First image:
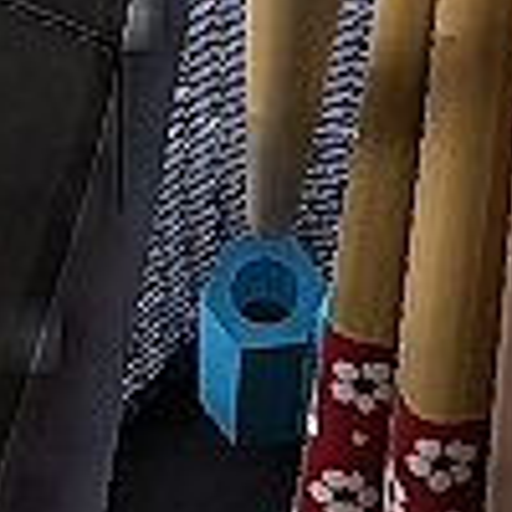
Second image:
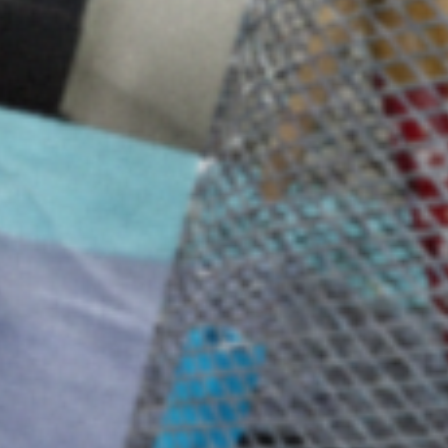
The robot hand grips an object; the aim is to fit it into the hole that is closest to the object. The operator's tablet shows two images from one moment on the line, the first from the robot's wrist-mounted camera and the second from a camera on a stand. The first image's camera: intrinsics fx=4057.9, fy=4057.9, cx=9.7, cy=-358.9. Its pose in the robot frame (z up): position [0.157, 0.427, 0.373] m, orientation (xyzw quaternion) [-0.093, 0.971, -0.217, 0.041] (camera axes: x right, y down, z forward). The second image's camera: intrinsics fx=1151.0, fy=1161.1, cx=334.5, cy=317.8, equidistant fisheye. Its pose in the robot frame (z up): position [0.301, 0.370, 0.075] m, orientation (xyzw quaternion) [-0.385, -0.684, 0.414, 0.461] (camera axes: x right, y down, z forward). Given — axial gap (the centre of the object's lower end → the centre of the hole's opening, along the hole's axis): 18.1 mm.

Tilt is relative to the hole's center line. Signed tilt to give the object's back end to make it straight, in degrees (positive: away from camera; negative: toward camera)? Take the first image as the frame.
+4°
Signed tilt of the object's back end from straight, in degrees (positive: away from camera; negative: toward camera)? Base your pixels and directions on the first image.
-4°
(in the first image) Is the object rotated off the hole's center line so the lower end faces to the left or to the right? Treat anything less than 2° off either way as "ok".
ok
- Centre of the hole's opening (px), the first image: [265, 291]
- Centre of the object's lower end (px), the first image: [270, 222]
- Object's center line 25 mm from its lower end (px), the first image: [278, 144]
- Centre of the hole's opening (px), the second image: [228, 340]
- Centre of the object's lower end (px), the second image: [267, 202]
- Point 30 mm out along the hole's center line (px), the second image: [301, 111]
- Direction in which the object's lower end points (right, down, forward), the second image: [-0.37, 0.90, 0.23]
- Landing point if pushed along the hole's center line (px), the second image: [224, 339]
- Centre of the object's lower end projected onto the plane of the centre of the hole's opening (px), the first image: [266, 285]
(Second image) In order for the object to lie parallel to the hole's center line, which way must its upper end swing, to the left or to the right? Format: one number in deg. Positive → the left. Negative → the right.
4
